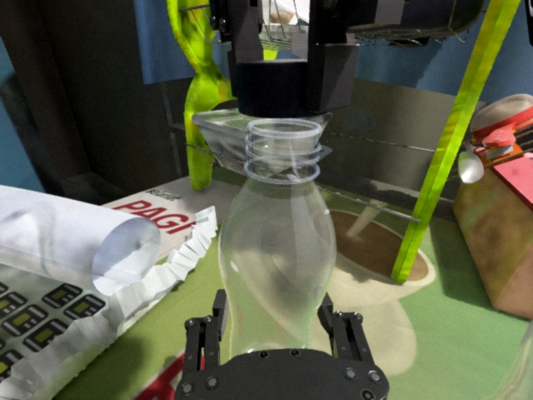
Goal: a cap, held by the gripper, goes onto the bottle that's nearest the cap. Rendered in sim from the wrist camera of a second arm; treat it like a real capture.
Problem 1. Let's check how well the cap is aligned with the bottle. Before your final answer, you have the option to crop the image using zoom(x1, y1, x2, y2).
zoom(210, 30, 340, 160)
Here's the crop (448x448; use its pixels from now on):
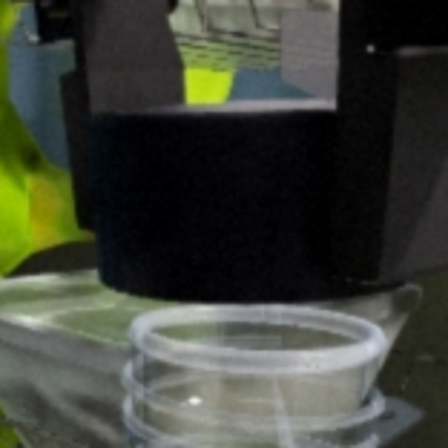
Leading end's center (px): x=258, y=270
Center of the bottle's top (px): x=255, y=324
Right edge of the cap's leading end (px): x=422, y=267
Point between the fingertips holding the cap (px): x=245, y=222
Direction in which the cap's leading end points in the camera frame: [0.03, 0.86, 0.51]
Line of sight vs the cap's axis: 80 degrees
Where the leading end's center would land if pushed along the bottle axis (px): x=255, y=324
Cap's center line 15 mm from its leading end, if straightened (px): x=266, y=134
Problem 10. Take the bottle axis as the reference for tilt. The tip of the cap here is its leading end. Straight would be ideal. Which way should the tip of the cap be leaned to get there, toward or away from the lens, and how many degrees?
Toward the lens, 3°
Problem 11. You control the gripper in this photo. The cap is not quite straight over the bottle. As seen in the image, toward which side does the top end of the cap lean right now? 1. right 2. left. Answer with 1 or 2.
2
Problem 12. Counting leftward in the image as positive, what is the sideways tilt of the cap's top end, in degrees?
3°
